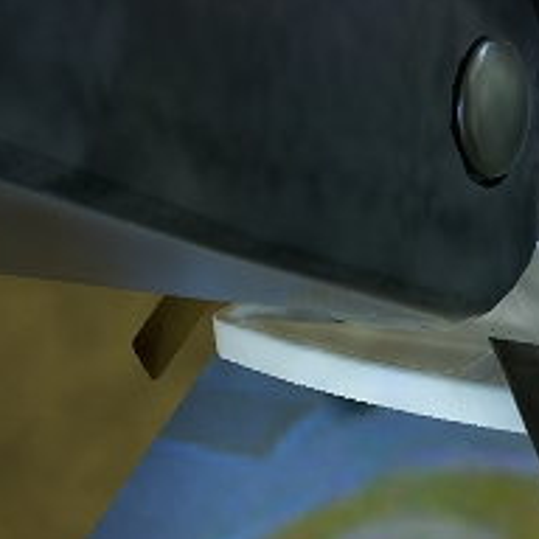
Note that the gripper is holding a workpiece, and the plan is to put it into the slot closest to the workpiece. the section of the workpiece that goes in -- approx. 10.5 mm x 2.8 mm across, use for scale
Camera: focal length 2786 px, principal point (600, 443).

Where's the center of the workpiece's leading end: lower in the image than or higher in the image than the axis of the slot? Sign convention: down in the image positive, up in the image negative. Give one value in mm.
1
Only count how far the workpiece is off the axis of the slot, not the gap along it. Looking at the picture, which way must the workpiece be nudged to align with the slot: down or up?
Up
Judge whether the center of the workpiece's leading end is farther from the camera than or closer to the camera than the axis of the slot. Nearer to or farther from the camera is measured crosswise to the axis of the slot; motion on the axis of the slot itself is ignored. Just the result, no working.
Farther
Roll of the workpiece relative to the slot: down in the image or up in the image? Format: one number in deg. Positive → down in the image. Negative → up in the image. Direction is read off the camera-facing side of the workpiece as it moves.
-25
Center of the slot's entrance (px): (187, 300)
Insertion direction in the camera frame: [-0.86, -0.13, 0.50]
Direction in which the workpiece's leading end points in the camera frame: [-0.85, -0.13, 0.51]
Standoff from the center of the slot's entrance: 2 mm
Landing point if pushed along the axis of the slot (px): (194, 324)
